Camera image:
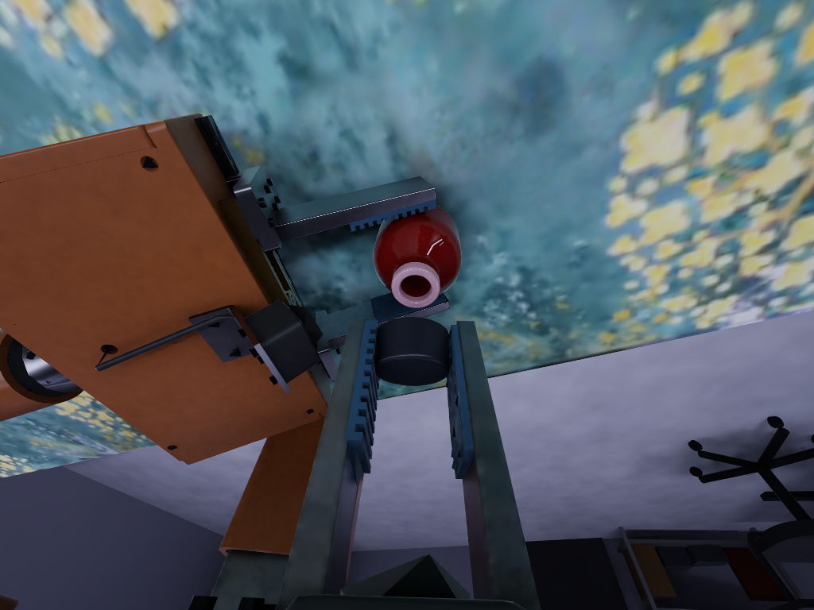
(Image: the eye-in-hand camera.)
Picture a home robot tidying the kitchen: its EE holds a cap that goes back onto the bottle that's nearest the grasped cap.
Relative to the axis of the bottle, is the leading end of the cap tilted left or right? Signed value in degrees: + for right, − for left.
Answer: -2
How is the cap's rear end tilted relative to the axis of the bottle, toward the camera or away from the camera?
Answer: away
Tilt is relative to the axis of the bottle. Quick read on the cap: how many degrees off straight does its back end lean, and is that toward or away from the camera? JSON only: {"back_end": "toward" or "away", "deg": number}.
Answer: {"back_end": "away", "deg": 17}
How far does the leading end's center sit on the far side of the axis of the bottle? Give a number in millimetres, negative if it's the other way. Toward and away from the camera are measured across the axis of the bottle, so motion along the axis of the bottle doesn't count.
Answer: -3
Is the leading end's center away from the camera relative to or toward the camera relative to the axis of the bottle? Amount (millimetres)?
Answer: toward, 3 mm
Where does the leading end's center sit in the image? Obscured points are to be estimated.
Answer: (412, 336)
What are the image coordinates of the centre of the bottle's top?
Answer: (415, 289)
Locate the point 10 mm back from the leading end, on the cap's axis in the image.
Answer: (411, 362)
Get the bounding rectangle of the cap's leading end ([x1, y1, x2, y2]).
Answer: [375, 316, 448, 352]
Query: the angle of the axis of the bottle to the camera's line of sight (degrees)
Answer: 35 degrees
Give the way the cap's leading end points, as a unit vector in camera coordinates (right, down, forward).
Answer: [0.03, -0.82, 0.57]
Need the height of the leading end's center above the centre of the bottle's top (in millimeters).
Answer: 33 mm
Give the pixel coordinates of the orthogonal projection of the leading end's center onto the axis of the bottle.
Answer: (412, 342)
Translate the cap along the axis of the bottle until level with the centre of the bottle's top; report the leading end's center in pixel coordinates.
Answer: (415, 284)
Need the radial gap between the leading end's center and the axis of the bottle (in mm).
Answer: 3 mm
